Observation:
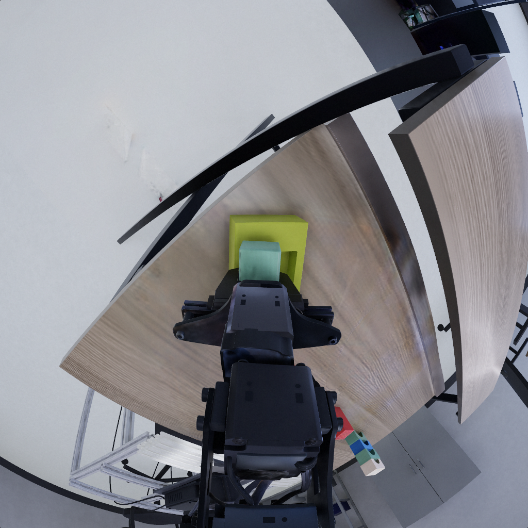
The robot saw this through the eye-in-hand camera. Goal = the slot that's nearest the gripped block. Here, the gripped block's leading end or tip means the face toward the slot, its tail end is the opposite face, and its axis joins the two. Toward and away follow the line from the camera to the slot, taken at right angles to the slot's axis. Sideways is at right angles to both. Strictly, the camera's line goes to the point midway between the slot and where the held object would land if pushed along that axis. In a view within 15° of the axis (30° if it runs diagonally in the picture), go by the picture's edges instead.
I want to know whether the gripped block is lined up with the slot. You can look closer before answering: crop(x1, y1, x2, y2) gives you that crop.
crop(200, 170, 350, 320)
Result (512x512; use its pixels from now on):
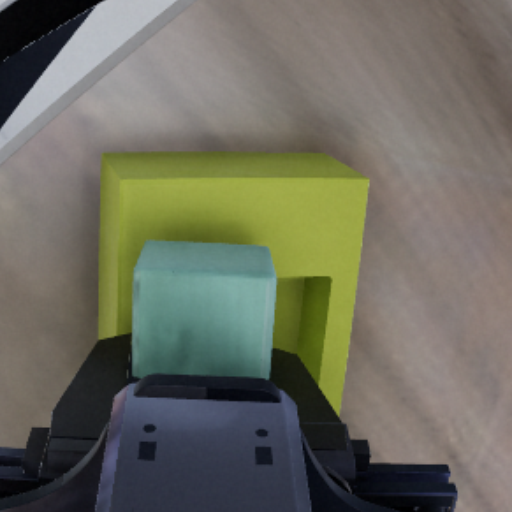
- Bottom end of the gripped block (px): (201, 366)
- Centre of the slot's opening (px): (262, 392)
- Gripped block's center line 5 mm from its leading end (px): (201, 373)
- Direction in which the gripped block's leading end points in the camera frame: [-0.01, -0.29, 0.96]
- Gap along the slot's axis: 10 mm
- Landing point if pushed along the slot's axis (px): (191, 349)
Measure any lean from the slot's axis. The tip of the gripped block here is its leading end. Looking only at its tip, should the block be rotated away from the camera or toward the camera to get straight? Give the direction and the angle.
Toward the camera, 13.7°
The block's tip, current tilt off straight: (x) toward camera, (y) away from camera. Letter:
y
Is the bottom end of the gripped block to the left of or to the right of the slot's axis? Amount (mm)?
Left, 9 mm
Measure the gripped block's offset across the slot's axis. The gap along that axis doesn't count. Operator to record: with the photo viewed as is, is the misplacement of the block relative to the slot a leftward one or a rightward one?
Leftward
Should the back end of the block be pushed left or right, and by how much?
Right, 9.6°
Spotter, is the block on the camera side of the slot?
Yes
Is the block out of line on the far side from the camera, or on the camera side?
On the camera side, 22 mm.
